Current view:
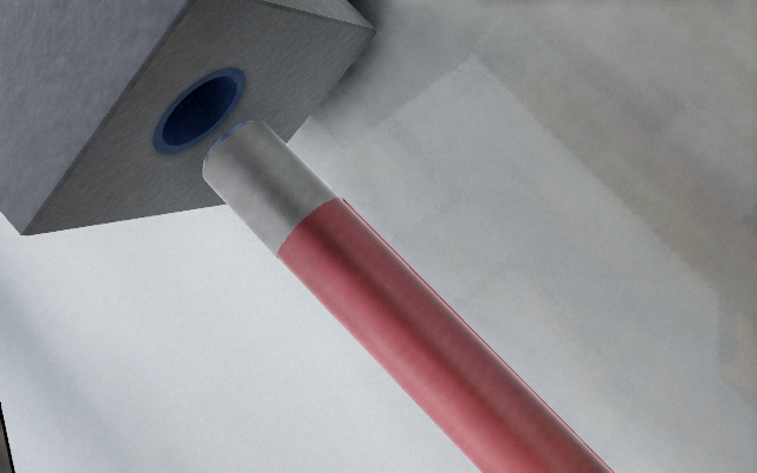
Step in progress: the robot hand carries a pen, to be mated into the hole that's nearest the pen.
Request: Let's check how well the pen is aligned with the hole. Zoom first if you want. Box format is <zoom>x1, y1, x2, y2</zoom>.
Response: <zoom>140, 30, 480, 370</zoom>
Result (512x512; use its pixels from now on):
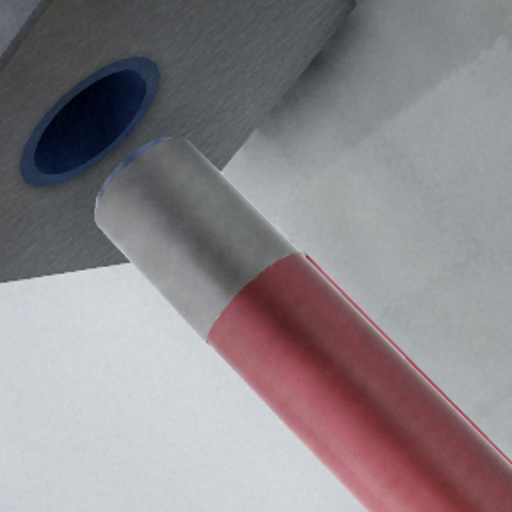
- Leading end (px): (135, 175)
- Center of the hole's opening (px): (91, 123)
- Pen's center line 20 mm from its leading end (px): (286, 331)
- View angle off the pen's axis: 69 deg
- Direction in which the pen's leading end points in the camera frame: [-0.69, -0.70, 0.18]
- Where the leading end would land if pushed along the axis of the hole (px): (98, 135)

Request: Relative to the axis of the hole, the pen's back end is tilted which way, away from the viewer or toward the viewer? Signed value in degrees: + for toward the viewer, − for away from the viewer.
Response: 0

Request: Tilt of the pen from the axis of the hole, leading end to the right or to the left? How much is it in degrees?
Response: 1 deg left

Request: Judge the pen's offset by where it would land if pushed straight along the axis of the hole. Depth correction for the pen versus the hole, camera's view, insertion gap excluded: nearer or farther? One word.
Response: nearer
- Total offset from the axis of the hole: 3 mm
